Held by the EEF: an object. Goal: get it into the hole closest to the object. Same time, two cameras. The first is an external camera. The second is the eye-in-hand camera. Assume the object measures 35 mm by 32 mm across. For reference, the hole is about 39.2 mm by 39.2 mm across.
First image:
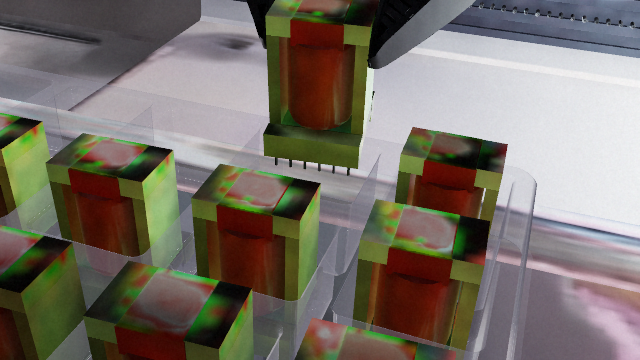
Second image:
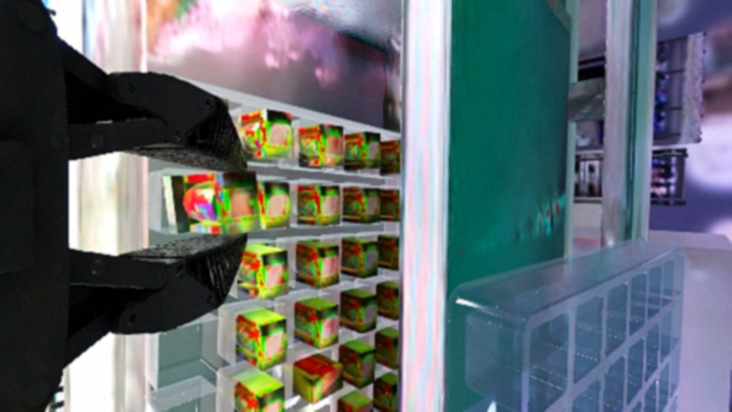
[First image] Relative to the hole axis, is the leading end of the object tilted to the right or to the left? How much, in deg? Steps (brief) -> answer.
Leading end at (321, 144)
50 mm back along its center line: (323, 13)
If it were straight, that would be at (327, 7)
The difference has a component of 3.1 px to the left
At about 3.19 px/mm, that's 3.1 / 3.19 = 1.0 mm
Its back end leans asin(1.0 / 50) = 1° that way, so its leading end points to the right
Answer: 1° right

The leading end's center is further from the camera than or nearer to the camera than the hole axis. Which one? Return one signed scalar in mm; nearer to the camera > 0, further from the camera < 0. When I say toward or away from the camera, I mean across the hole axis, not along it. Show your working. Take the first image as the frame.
The first image: leading end at (321, 144), hole at (314, 163)
The second image: leading end at (192, 201), hole at (196, 202)
Let g be the gap along the axis, d the offset away from the first image's camera, and s the offset to the right in the first image
s ≈ 2.0 mm
In the first image it looks 6.9 mm out along the axis: 0.85 g + 0.52 d = 6.9
In the second image it looks -2.2 mm out along the axis: 0.36 g - 0.87 d - 0.33 s = -2.2
Solving: g = 5.6 mm, d = 4.1 mm
Answer: -4.1

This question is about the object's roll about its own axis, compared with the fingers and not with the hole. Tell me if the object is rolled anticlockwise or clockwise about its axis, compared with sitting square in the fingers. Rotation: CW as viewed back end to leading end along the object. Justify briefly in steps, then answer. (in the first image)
Across its leading end, its midline runs from (285, 139) to (356, 149)
Square in the fingers, that would run from (287, 137) to (355, 151)
So it's rolled about 7° anticlockwise
Answer: anticlockwise

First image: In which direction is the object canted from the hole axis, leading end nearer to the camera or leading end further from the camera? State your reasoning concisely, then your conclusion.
Leading end at (321, 144)
50 mm back along its center line: (323, 13)
If it were straight, that would be at (327, 7)
The difference has a component of 5.7 px nearer to the camera
At about 1.03 px/mm, that's 5.7 / 1.03 = 5.5 mm
Its back end leans asin(5.5 / 50) = 6° that way, so its leading end points further from the camera
Answer: further

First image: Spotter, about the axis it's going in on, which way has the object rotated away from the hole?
Counterclockwise

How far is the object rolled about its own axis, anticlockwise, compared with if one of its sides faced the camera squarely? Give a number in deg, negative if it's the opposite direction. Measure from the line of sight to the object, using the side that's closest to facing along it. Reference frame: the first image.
-11
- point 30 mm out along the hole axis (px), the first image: (317, 86)
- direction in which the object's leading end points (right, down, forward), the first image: [-0.02, 0.78, 0.63]
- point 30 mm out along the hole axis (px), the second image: (217, 203)
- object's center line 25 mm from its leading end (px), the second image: (214, 201)
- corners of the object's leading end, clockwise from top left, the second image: (163, 182), (213, 178), (218, 218), (168, 226)
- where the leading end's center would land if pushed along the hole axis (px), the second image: (189, 201)
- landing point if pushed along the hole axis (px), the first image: (320, 157)
